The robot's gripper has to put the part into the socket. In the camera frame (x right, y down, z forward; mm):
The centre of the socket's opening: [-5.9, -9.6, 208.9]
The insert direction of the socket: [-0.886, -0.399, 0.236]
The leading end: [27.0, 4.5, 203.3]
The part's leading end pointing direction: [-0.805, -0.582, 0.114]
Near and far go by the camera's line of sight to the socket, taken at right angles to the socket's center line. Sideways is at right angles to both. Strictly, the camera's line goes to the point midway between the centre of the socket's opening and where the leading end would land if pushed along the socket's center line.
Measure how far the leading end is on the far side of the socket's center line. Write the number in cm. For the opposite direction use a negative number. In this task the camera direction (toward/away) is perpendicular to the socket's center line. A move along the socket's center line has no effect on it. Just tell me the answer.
0.31

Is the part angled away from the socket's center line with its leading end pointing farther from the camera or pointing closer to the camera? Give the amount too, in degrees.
7 deg closer

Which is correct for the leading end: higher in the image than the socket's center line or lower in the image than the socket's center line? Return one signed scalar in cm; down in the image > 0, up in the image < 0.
-0.06

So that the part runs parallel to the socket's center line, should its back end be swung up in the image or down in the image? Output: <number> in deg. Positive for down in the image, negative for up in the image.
-12
